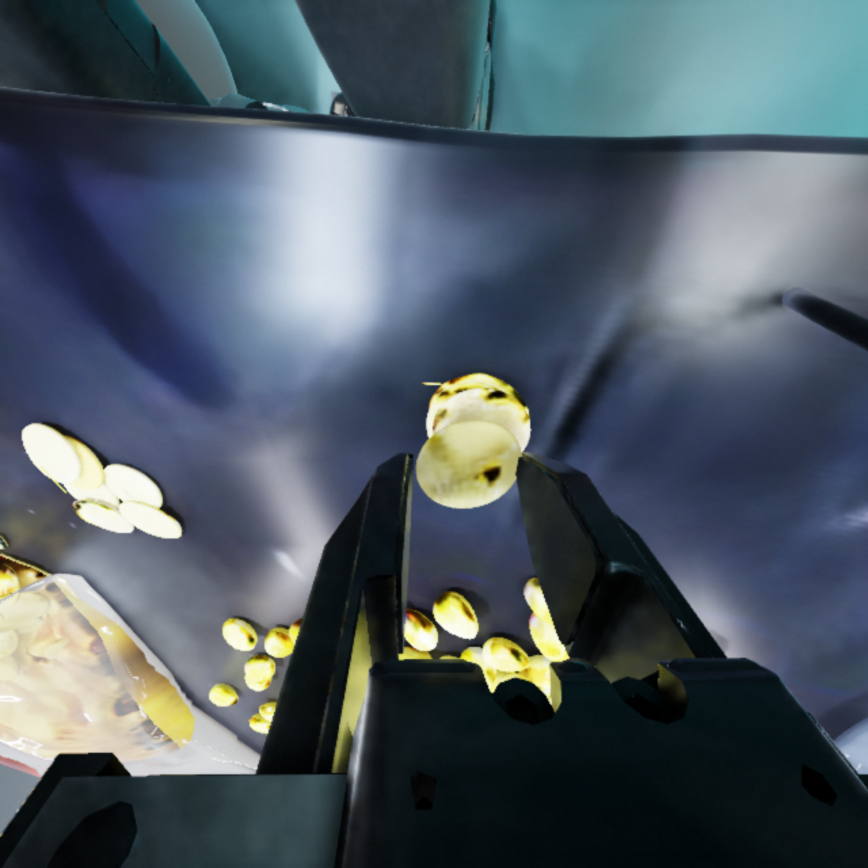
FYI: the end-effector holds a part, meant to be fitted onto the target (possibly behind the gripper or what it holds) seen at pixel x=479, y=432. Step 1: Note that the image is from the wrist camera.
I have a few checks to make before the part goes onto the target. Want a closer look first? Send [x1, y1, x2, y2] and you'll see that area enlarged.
[350, 310, 570, 530]
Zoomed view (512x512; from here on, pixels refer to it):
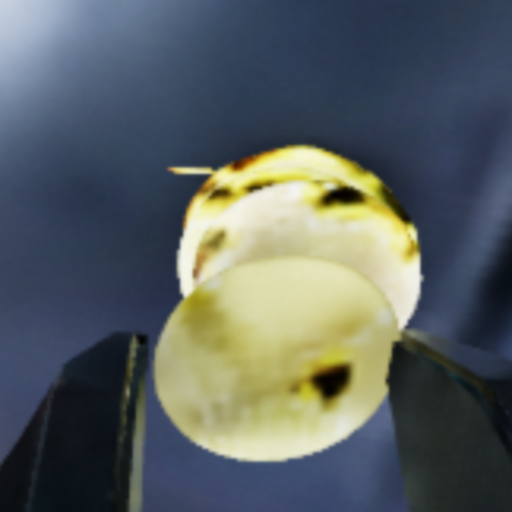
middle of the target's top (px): [301, 284]
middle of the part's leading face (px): [275, 355]
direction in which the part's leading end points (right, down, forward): [-0.12, -0.52, 0.85]
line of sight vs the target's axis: 33°
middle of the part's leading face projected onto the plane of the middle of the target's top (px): [285, 292]
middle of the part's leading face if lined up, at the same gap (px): [293, 348]
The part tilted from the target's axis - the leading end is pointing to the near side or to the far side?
far side
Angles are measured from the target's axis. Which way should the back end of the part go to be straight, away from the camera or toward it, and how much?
Away from the camera, 2 degrees.
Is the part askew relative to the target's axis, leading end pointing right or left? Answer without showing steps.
left
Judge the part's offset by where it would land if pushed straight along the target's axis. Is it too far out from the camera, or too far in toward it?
Too far out from the camera, 1.7 mm.
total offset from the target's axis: 2.8 mm
